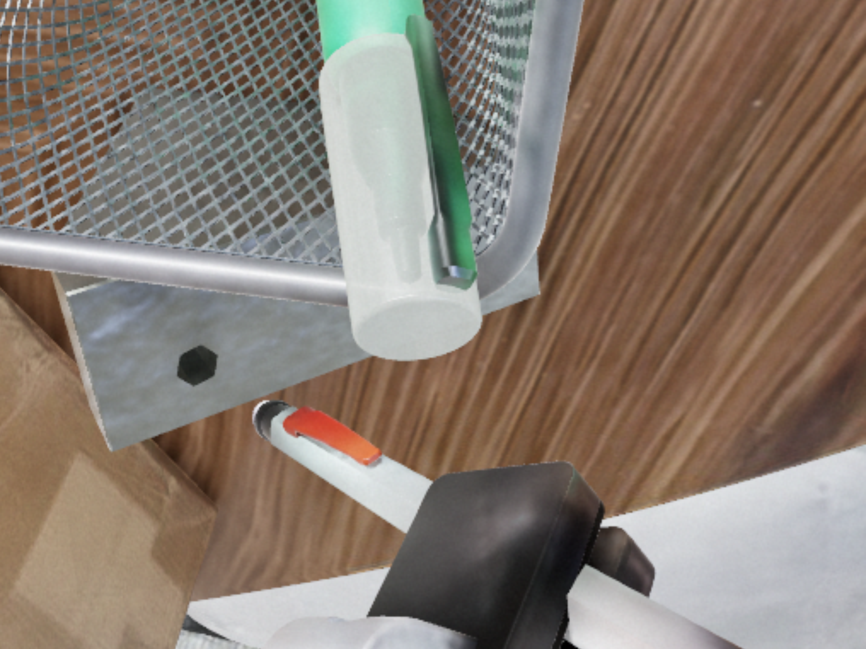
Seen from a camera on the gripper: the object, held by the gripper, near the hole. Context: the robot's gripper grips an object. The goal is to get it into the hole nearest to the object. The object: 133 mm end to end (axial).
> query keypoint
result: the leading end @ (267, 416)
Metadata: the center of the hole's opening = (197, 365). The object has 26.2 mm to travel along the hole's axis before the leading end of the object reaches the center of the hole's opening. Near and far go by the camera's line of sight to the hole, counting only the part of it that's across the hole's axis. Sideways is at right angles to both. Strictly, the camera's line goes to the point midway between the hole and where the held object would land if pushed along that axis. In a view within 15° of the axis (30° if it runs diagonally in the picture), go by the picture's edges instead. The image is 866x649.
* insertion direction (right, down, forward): [-0.41, -0.35, 0.84]
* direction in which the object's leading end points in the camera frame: [-0.40, -0.07, 0.91]
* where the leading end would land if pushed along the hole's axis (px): (222, 357)

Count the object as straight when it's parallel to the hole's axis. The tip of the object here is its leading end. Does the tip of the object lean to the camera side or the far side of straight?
It leans to the far side, by 14°.

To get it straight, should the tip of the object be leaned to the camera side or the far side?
Lean it 14° to the camera side.

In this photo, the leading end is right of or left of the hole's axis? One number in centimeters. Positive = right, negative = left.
+0.52
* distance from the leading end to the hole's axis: 0.56 cm
